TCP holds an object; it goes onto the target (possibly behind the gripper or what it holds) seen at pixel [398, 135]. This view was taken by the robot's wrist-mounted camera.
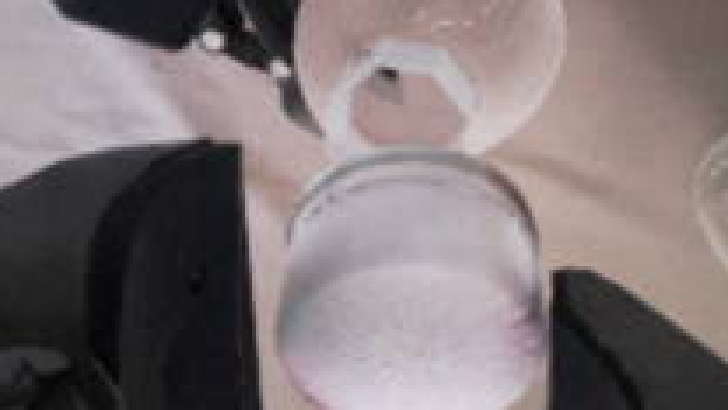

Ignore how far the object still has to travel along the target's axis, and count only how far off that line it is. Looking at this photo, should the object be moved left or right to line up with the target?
It should be moved left.

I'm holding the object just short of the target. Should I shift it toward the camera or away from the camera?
I should shift it toward the camera.

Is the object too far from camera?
Yes

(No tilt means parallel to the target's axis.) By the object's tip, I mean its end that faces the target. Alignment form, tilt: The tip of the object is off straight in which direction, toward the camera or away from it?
The tip is off straight by 14° toward the camera.

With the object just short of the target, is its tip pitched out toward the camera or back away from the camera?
Out toward the camera

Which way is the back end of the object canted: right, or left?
It's canted right.
